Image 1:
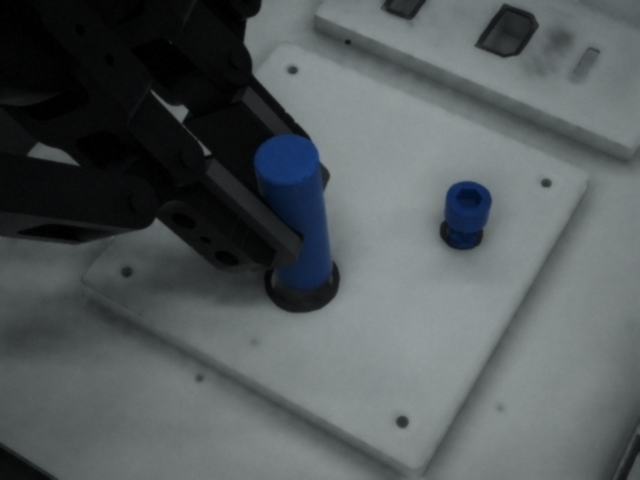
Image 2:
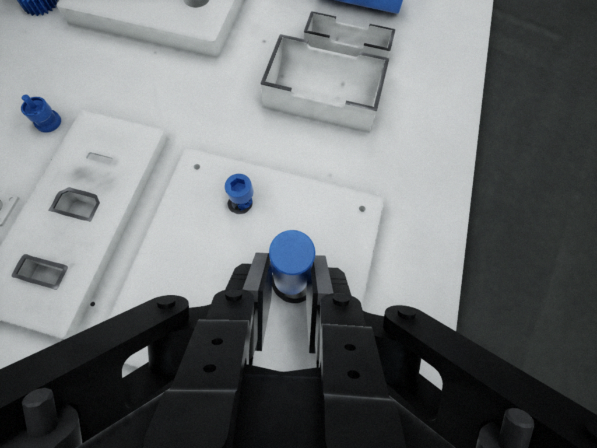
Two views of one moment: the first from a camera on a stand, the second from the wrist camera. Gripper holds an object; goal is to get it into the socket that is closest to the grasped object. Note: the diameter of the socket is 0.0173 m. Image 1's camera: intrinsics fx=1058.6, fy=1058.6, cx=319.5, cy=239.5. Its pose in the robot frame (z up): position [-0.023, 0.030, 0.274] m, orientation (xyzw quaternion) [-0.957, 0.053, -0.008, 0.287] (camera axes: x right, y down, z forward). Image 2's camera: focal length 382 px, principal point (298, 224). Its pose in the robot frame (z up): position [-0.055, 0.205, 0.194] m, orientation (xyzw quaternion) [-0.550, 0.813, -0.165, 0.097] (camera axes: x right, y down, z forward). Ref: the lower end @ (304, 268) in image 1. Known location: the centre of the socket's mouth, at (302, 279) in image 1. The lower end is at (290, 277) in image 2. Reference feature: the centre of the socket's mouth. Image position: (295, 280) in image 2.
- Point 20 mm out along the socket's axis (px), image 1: (299, 241)
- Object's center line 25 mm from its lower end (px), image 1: (296, 217)
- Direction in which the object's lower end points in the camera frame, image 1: [0.08, 0.56, 0.82]
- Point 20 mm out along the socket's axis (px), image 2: (295, 269)
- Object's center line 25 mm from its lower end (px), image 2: (291, 266)
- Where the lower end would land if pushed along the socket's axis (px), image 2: (290, 279)
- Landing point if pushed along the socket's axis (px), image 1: (305, 274)
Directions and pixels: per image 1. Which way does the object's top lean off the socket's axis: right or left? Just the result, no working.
Left
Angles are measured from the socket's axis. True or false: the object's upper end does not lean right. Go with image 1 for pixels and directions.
true
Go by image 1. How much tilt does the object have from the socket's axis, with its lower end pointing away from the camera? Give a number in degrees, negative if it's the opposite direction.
-1.3
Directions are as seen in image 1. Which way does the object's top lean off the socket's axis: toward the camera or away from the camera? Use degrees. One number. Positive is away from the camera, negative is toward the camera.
1.3
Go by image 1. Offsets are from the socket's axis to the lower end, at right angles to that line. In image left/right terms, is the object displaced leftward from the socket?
No
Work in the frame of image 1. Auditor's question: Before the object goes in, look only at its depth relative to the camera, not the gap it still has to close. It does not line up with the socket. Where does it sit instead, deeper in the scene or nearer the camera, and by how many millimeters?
Deeper in the scene, 1.8 mm
